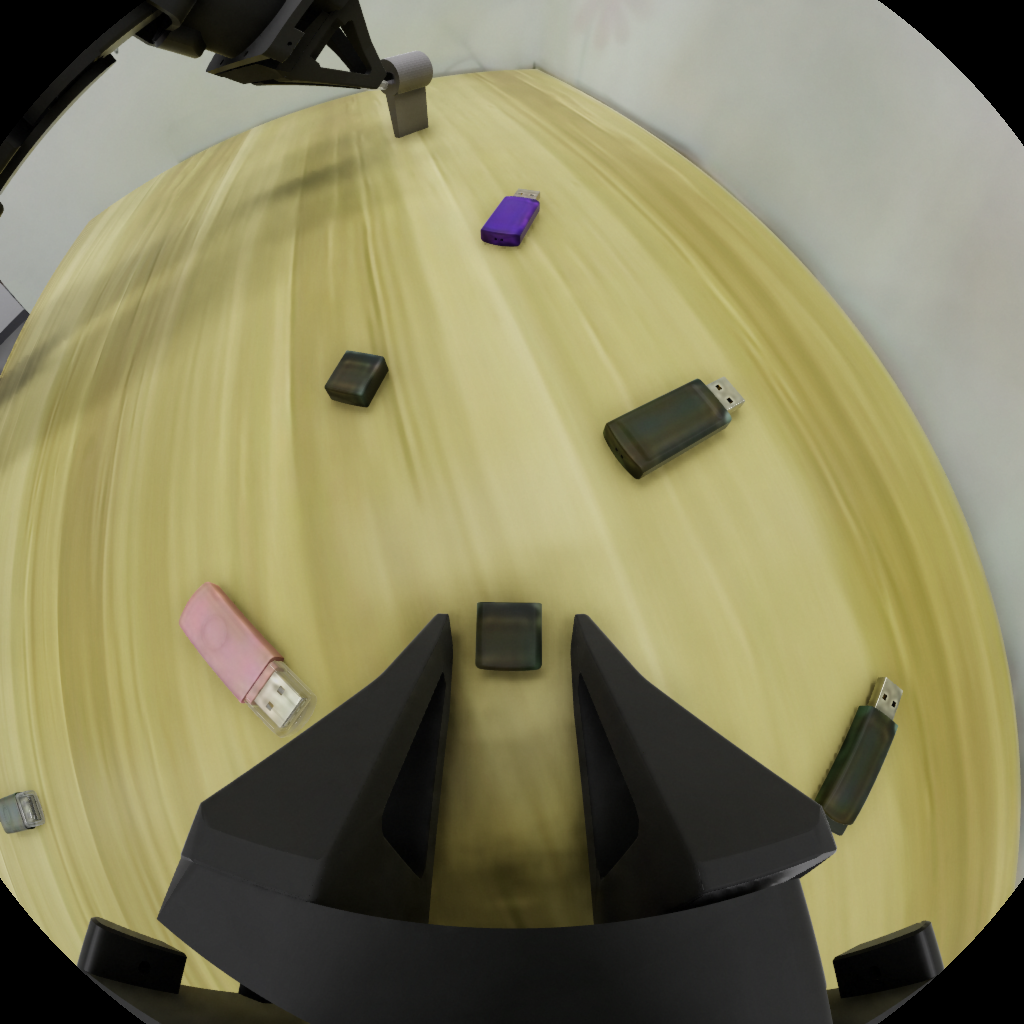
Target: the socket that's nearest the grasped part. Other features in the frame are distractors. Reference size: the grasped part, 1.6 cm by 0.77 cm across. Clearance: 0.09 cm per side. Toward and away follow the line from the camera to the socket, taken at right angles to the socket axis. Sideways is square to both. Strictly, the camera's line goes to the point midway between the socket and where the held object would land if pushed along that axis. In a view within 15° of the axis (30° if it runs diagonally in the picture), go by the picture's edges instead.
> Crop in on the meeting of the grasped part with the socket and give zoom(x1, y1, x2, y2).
zoom(340, 20, 440, 120)
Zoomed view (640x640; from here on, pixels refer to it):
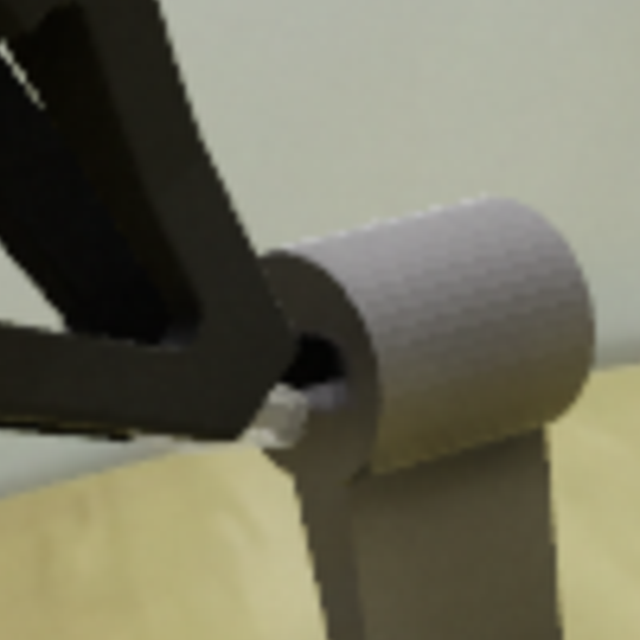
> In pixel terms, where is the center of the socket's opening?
[299, 370]
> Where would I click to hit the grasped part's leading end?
[268, 406]
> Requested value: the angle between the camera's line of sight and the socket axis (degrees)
59 deg
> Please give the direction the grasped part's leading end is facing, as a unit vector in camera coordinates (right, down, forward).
[0.61, -0.61, 0.51]
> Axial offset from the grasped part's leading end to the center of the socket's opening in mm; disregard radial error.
4.0 mm
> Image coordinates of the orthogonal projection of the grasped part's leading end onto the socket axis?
[268, 379]
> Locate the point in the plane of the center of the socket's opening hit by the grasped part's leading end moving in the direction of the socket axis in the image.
[299, 396]
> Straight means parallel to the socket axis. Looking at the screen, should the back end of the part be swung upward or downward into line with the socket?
downward
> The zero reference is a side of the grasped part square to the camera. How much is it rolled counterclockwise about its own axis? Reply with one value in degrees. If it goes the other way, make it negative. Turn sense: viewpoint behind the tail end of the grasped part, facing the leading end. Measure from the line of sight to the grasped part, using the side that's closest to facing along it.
-18
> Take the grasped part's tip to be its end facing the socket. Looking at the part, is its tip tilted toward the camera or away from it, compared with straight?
away
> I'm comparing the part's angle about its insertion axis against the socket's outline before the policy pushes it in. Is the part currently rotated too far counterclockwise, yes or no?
No.
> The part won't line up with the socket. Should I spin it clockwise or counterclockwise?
Spin it 14° counterclockwise.
